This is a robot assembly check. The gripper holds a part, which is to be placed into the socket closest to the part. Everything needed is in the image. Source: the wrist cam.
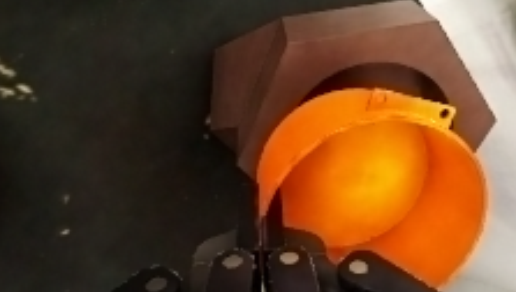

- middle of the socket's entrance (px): (370, 142)
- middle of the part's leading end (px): (346, 172)
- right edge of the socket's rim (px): (451, 110)
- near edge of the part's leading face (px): (314, 98)
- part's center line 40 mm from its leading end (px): (375, 225)
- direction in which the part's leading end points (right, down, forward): [-0.21, -0.35, 0.91]
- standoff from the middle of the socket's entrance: 26.6 mm
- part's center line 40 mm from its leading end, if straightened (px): (368, 238)
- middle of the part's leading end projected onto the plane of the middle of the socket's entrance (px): (335, 140)
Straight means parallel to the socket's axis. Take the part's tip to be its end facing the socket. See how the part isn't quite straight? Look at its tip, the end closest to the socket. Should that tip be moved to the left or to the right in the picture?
Right
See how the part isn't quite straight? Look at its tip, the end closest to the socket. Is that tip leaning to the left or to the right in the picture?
Left
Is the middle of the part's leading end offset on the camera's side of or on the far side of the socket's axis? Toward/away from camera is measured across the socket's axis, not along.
camera's side
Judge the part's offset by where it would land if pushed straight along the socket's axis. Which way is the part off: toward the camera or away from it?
Toward the camera, 8.9 mm.
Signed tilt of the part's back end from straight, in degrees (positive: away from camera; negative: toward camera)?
-6°
